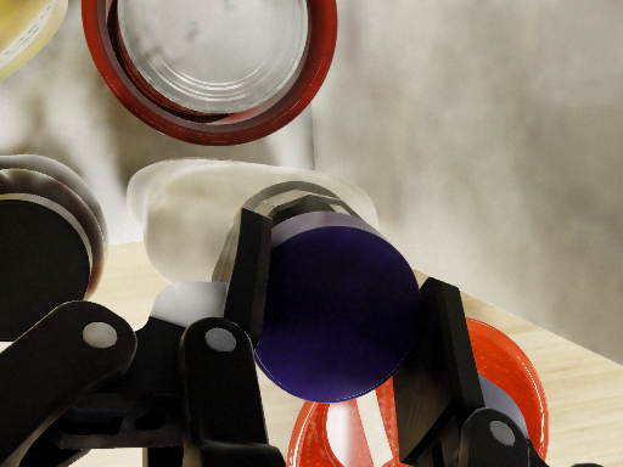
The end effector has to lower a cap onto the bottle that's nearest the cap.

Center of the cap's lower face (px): (321, 294)
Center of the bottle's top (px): (312, 264)
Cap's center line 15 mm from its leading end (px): (332, 314)
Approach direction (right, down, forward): [-0.30, -0.15, 0.94]
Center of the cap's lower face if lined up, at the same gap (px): (325, 273)
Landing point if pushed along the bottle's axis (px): (308, 285)
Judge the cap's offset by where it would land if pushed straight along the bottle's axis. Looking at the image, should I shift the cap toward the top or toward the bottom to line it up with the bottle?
Shift it toward the top of the image.
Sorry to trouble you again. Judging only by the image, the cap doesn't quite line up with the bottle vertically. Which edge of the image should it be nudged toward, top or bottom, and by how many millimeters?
Top, 5 mm
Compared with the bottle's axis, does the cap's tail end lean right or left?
Left
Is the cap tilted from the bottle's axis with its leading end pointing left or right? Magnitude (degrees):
Right, 9°
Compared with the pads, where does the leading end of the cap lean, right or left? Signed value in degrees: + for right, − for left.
0
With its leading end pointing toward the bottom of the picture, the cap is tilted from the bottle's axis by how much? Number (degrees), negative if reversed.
-2
